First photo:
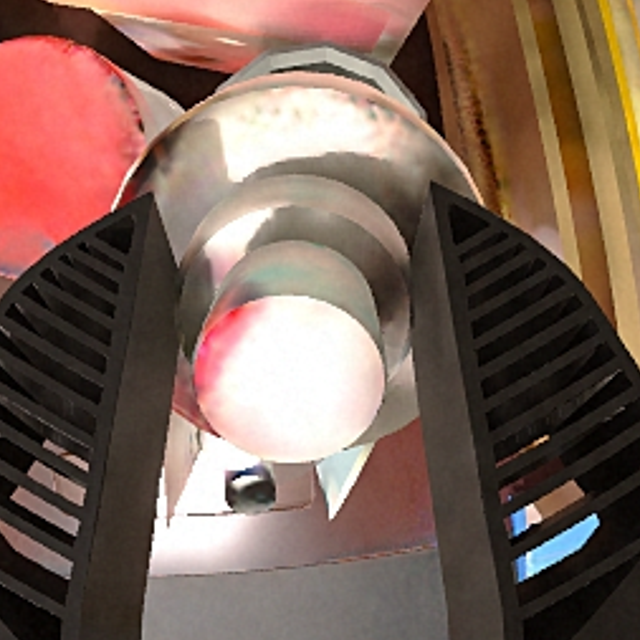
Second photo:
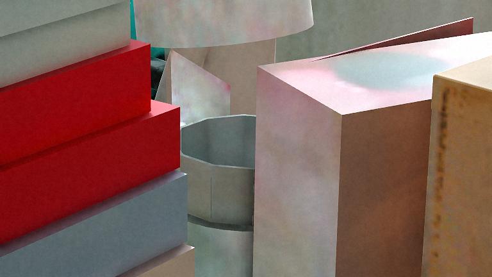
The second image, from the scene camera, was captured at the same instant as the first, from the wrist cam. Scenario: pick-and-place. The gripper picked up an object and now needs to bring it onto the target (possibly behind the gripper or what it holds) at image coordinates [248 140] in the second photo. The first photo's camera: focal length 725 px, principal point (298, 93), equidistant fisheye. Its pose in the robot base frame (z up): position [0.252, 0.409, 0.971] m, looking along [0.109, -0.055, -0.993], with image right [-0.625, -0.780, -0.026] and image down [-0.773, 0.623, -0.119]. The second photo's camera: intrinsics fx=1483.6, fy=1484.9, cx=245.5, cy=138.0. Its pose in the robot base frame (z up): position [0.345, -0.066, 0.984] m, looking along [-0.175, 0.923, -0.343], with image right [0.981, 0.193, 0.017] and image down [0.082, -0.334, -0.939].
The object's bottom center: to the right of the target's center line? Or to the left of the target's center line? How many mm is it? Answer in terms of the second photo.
9 mm left

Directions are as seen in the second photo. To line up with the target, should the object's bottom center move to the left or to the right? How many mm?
9 mm right
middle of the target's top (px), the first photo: (313, 160)
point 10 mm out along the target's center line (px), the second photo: (249, 113)
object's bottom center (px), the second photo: (225, 32)
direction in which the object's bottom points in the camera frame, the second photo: [0.10, 0.97, 0.21]
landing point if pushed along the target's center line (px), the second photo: (224, 126)
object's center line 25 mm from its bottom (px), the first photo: (296, 291)
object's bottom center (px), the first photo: (300, 245)
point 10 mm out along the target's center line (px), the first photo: (313, 159)
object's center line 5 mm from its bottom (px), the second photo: (223, 17)

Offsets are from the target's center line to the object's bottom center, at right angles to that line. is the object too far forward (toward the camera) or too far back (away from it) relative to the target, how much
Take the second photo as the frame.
too far back, 14 mm

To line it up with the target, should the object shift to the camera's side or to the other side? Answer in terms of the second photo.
the camera's side

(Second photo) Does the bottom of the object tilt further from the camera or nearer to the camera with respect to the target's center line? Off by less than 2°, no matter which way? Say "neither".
nearer
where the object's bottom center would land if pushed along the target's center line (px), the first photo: (304, 231)

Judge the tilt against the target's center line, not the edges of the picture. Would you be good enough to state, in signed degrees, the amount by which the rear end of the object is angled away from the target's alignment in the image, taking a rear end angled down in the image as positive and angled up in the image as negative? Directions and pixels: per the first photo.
+10°

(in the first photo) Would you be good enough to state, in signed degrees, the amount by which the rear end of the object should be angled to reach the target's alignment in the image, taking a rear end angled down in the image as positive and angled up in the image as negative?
-10°
